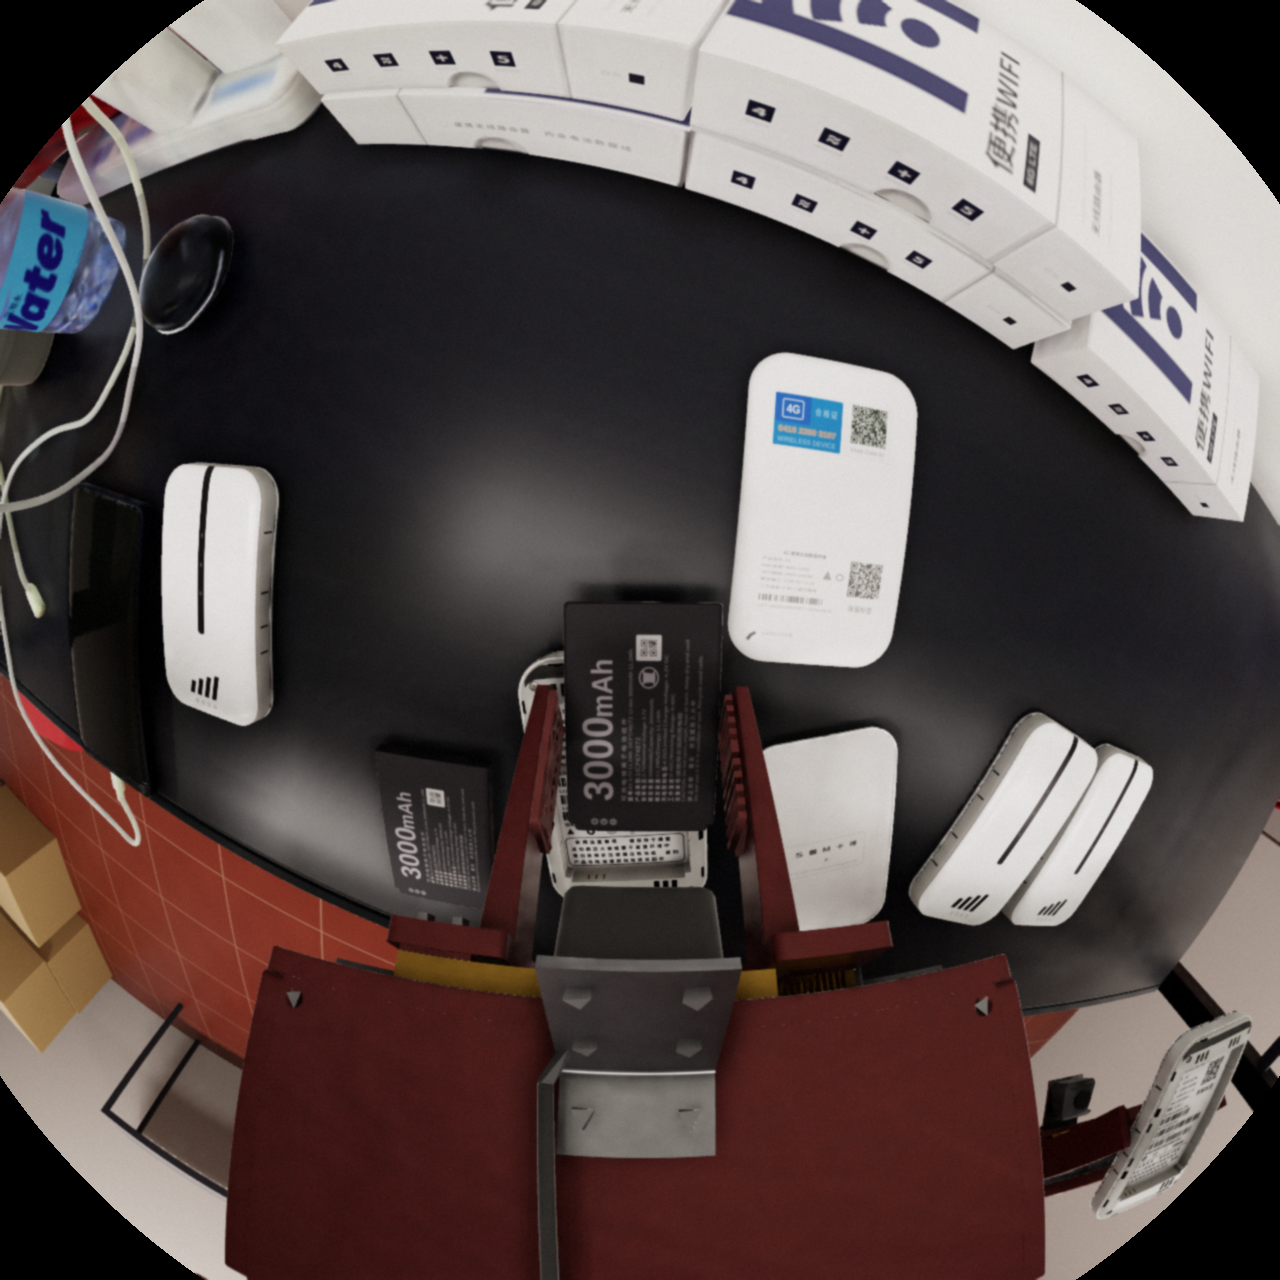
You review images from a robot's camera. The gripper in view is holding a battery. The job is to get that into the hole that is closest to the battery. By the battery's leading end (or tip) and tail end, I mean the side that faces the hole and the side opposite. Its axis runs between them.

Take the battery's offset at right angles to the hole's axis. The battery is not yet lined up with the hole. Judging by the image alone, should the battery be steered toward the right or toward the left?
Toward the left

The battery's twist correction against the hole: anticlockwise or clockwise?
The twist correction is anticlockwise.

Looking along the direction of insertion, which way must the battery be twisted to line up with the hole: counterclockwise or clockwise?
counterclockwise

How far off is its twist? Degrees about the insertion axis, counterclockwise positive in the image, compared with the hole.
-5

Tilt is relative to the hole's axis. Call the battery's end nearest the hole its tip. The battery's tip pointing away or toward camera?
away

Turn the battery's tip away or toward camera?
toward

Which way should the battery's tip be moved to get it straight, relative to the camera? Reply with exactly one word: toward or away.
toward

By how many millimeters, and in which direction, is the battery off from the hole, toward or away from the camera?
33.9 mm toward the camera

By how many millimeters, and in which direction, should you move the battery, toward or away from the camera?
33.9 mm away from the camera

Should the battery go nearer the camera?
No
